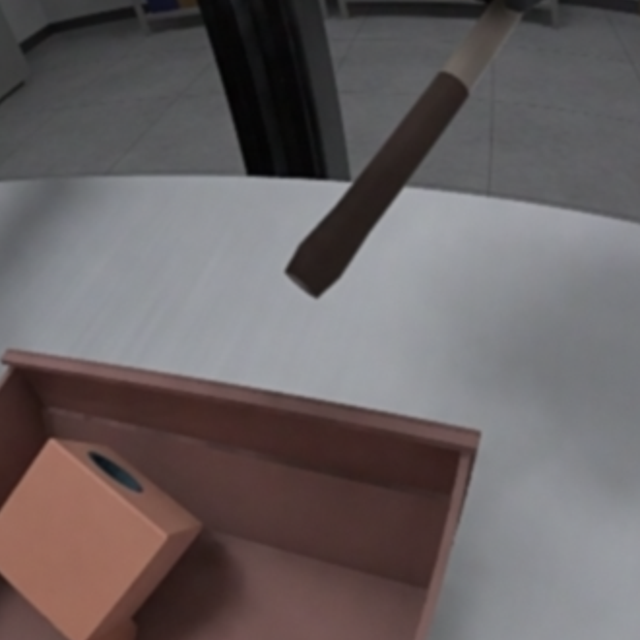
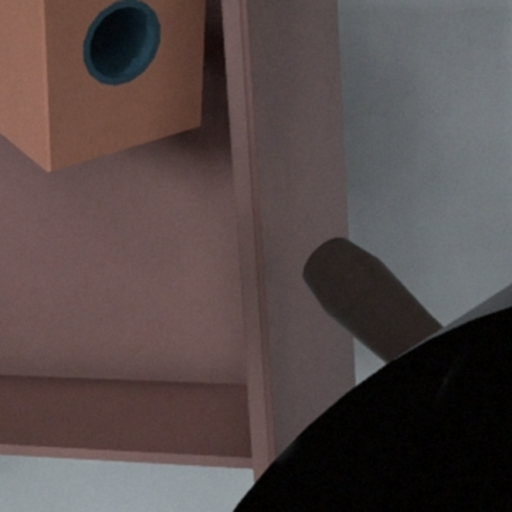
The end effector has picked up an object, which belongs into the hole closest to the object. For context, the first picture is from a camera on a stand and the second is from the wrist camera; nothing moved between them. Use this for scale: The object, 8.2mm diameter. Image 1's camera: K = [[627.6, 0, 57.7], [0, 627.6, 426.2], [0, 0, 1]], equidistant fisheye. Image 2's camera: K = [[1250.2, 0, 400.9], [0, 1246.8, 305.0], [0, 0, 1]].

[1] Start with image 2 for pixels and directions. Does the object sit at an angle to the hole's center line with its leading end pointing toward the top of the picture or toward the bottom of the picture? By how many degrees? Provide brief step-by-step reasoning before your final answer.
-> Leading end at [327, 262]
10 mm back along its center line: [384, 316]
If it were straight, that would be at [389, 308]
The difference has a component of 9.5 px toward the bottom of the picture
At about 9.44 px/mm, that's 9.5 / 9.44 = 1.0 mm
Its tail end leans asin(1.0 / 10) = 6° that way, so its leading end points toward the top of the picture
Answer: 6° up
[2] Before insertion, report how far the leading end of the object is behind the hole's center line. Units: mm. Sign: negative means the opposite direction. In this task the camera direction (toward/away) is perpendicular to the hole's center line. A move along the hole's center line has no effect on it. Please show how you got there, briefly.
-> Image 2: leading end at [327, 262], hole at [122, 43]
Image 1: leading end at [300, 285], hole at [115, 471]
Let g be the gap along the axis, d the offset away from image 2's camera, and s the offset downward in image 2
s ≈ 7.0 mm
In image 2 it looks 30.7 mm out along the axis: 0.66 g + 0.75 d - 0.02 s = 30.7
In image 1 it looks 40.4 mm out along the axis: 0.98 g + 0.1 d - 0.18 s = 40.4
Solving: g = 42.1 mm, d = 4.1 mm
Answer: 4.1
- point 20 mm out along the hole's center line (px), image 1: [185, 373]
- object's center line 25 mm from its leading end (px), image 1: [390, 169]
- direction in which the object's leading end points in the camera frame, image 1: [-0.60, 0.75, 0.28]
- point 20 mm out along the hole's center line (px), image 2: [220, 110]
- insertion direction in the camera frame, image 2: [-0.69, -0.50, 0.53]
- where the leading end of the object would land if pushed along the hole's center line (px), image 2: [111, 102]
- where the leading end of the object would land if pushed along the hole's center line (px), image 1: [148, 501]
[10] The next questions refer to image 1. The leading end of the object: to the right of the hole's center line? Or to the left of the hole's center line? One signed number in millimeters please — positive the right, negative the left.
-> 7.2
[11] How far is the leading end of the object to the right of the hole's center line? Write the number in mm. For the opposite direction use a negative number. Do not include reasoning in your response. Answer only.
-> 7.2
